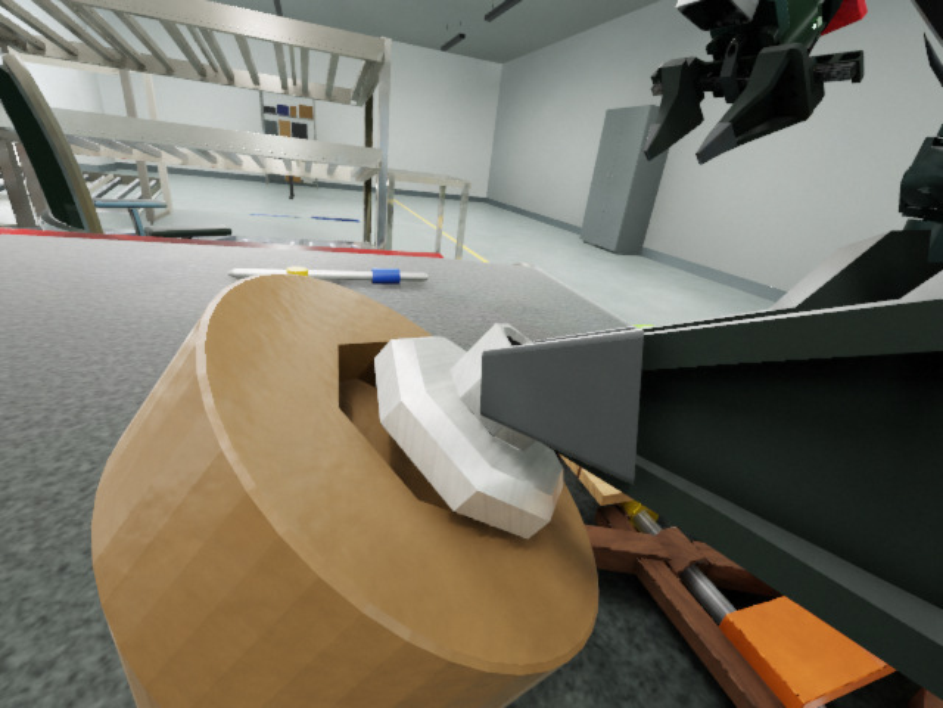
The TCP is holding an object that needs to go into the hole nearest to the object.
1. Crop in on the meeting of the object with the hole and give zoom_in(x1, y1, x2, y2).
zoom_in(210, 210, 690, 690)
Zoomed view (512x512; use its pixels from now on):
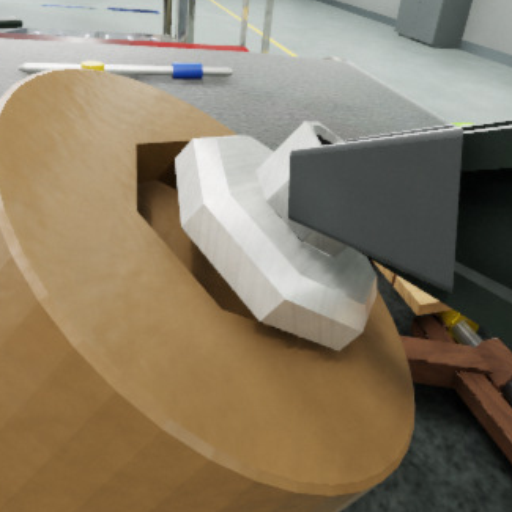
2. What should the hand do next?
Move the object 6 mm left and 2 mm to the far side. Then push it straight in.
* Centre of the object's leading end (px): [269, 238]
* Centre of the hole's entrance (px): [241, 225]
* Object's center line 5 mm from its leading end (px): [286, 223]
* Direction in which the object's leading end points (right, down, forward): [-0.67, 0.68, 0.28]
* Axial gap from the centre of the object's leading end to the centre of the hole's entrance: 3 mm
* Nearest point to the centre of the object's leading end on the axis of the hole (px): [252, 215]
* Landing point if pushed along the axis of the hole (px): [259, 249]
